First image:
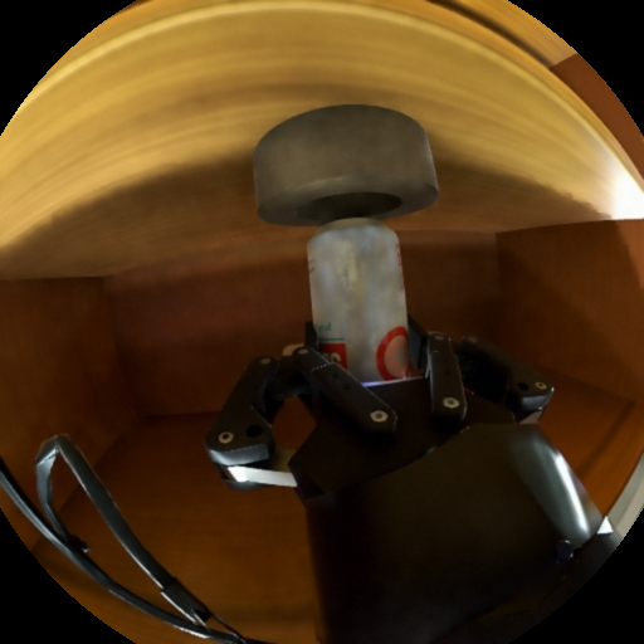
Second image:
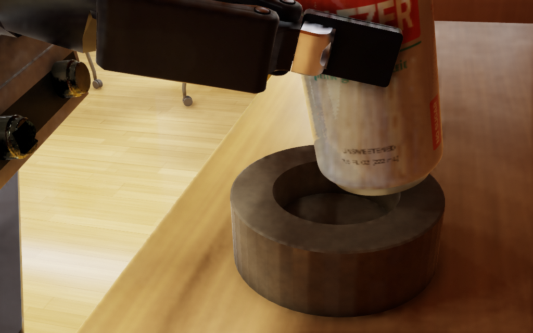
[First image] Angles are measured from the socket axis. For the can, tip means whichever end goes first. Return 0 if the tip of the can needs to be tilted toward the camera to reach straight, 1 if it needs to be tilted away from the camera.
0
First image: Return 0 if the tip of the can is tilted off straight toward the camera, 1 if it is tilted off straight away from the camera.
1
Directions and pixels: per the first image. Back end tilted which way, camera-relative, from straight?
Toward the camera.
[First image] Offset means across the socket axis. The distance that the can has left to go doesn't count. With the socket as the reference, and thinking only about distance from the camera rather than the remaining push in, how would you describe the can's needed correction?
Closer to the camera
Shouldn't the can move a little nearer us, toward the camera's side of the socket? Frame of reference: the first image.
Yes
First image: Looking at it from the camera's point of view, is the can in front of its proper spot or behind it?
behind
